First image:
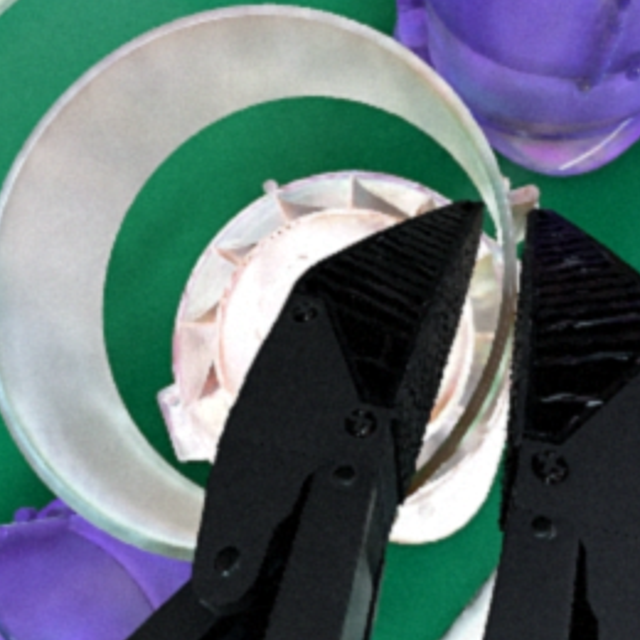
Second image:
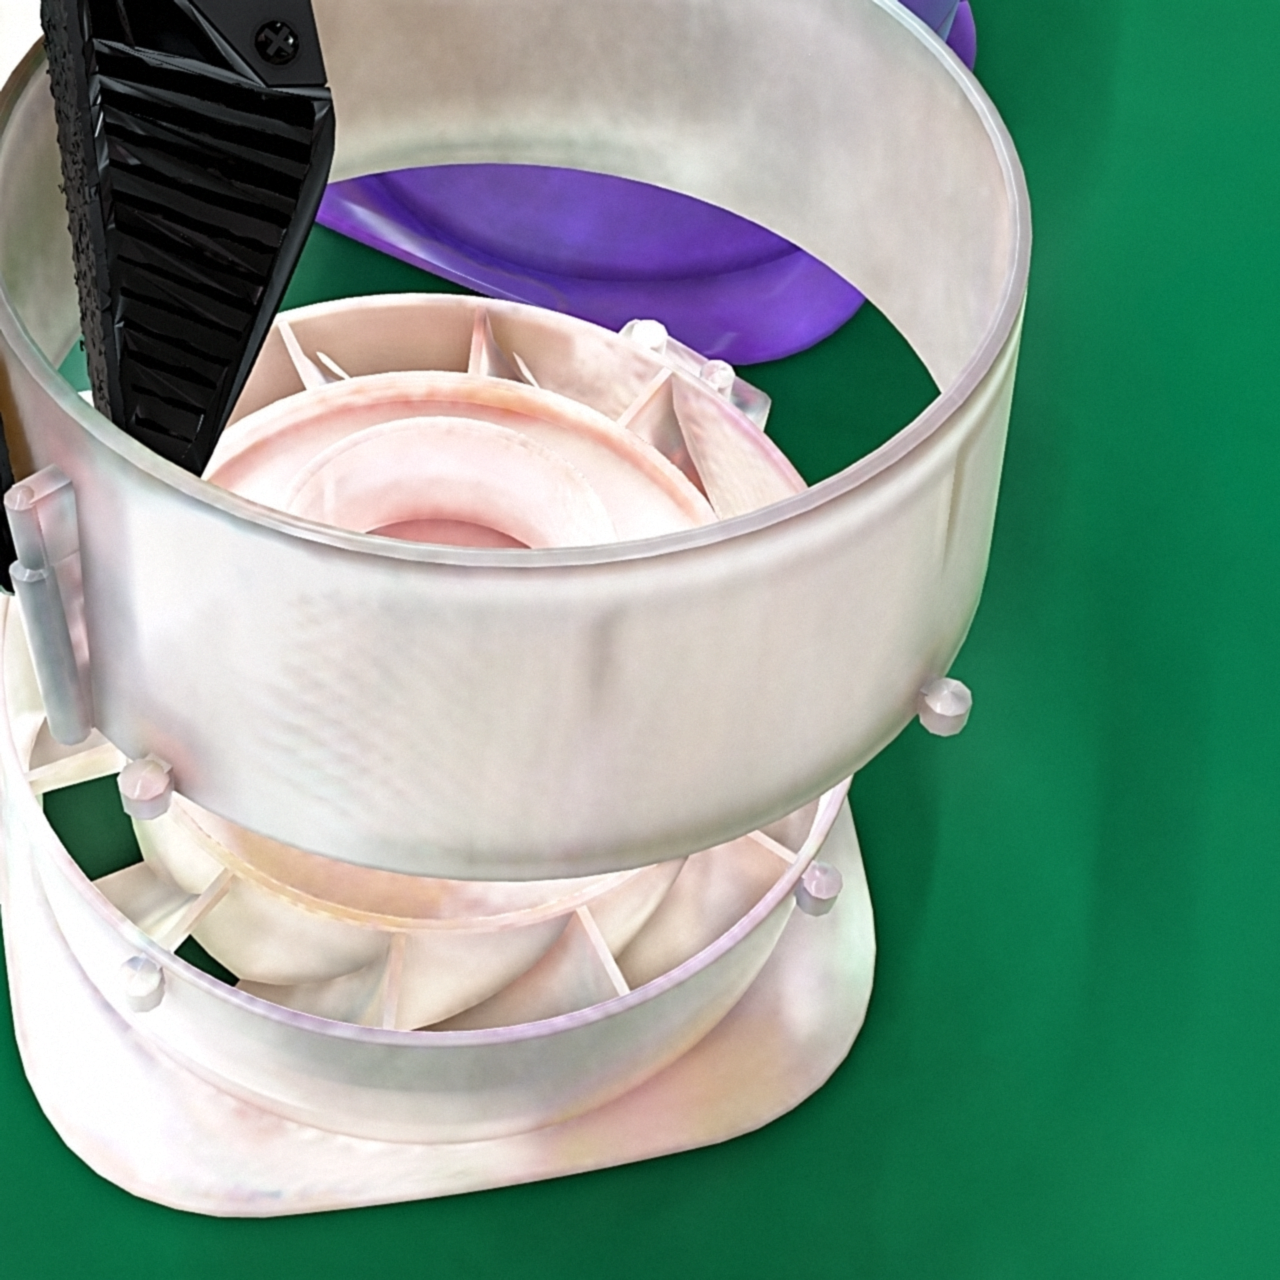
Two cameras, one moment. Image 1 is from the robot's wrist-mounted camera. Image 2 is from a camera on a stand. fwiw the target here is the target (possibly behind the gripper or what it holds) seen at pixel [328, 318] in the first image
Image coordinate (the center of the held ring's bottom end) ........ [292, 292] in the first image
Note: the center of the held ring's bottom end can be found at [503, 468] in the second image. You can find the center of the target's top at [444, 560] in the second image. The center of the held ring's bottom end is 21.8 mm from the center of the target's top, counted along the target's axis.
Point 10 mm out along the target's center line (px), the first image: [321, 311]
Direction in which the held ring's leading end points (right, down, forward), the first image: [0.18, 0.16, 0.97]
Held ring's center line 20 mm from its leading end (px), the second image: [506, 356]
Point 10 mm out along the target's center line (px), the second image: [447, 519]
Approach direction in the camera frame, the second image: [-0.12, 0.51, 0.85]
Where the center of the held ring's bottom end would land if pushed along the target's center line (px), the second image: [493, 560]
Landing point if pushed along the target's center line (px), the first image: [310, 310]
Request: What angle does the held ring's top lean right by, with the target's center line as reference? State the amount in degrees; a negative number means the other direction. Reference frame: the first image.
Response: -1
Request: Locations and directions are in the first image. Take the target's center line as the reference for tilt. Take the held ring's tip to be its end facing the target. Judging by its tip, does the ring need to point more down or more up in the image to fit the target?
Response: down
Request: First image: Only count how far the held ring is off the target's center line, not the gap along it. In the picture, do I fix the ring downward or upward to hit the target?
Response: Fix it downward in the picture.
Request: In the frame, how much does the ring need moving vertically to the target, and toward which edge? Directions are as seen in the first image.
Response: 3 mm, toward the bottom edge
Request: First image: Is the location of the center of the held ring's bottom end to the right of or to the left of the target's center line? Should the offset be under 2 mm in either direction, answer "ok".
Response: Left
